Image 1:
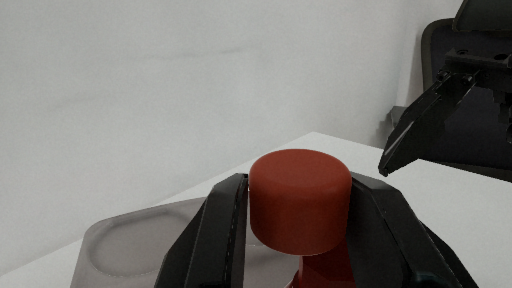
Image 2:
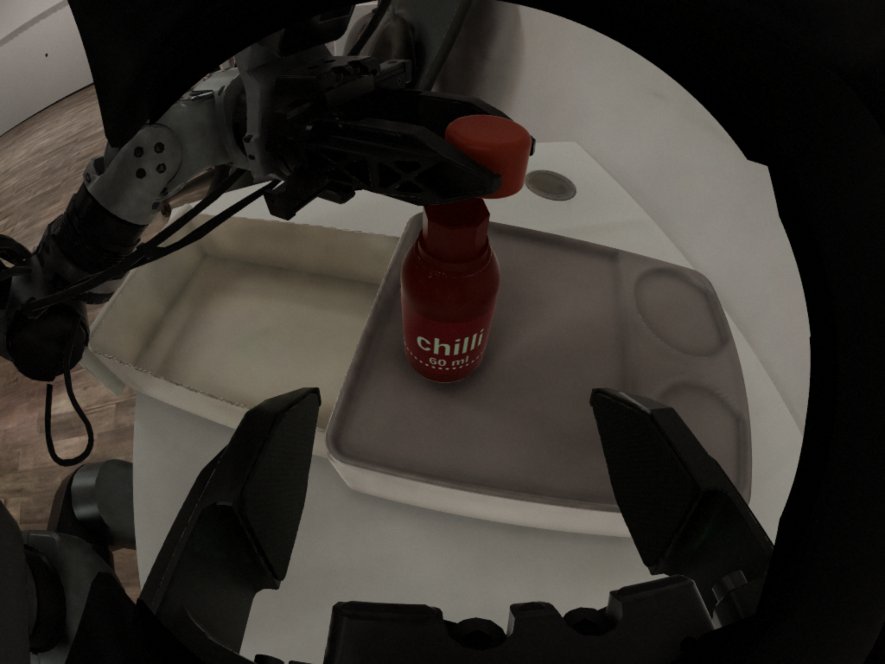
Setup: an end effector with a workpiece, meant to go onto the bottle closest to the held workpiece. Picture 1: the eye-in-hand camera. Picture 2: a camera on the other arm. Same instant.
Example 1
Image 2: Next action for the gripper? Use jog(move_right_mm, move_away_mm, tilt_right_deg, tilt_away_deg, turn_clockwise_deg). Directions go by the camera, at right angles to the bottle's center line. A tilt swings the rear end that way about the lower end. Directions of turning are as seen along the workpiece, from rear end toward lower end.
jog(-8.7, -10.6, 1, -1, 0)
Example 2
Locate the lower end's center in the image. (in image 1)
(297, 222)
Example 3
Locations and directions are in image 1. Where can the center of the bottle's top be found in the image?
(338, 252)
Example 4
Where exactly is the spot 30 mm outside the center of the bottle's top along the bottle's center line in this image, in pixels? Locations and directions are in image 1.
(348, 168)
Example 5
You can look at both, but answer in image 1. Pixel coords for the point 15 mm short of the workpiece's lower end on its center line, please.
(299, 181)
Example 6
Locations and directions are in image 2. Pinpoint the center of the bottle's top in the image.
(456, 209)
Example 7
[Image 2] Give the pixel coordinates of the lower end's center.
(484, 176)
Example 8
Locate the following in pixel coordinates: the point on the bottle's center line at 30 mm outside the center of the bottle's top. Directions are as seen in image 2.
(463, 137)
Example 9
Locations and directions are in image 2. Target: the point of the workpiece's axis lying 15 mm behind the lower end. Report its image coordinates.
(487, 141)
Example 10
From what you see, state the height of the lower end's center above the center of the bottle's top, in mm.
8.9
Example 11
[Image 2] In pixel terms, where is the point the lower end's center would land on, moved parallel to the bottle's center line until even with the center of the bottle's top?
(481, 195)
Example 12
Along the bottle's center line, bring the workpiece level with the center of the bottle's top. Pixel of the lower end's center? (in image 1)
(296, 244)
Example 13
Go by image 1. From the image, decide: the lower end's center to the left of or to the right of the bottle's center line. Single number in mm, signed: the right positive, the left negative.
-13.7
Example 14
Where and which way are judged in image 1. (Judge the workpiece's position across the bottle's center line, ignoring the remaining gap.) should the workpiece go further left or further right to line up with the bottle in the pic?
further right
